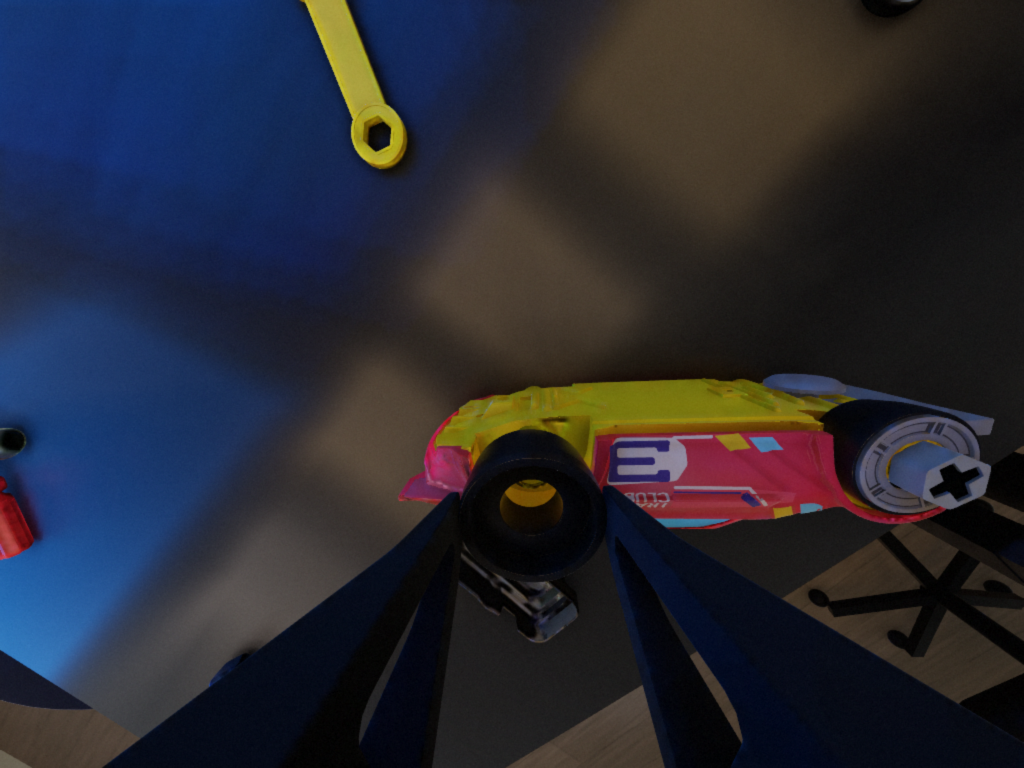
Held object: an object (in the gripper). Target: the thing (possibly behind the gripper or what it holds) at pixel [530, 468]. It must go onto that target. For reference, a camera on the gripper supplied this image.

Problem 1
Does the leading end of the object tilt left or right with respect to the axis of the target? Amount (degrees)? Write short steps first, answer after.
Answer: Leading end at (529, 482)
20 mm back along its center line: (531, 517)
If it were straight, that would be at (528, 515)
The difference has a component of 3.8 px right
At about 3.14 px/mm, that's 3.8 / 3.14 = 1.2 mm
Its rear end leans asin(1.2 / 20) = 3° that way, so its leading end points left
=> Left, 3°
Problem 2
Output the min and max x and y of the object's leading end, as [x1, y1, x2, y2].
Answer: [472, 428, 588, 530]
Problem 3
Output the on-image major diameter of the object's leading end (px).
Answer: 116 px
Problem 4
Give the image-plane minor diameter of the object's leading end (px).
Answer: 102 px
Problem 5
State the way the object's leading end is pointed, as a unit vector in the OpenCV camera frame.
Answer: [0.02, -0.26, 0.97]
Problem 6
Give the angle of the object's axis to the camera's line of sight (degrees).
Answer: 33°
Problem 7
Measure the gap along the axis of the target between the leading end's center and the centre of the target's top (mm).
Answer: 10.7 mm
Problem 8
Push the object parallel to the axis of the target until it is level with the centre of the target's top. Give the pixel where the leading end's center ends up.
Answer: (530, 468)
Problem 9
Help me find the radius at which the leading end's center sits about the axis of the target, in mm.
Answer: 0.2 mm
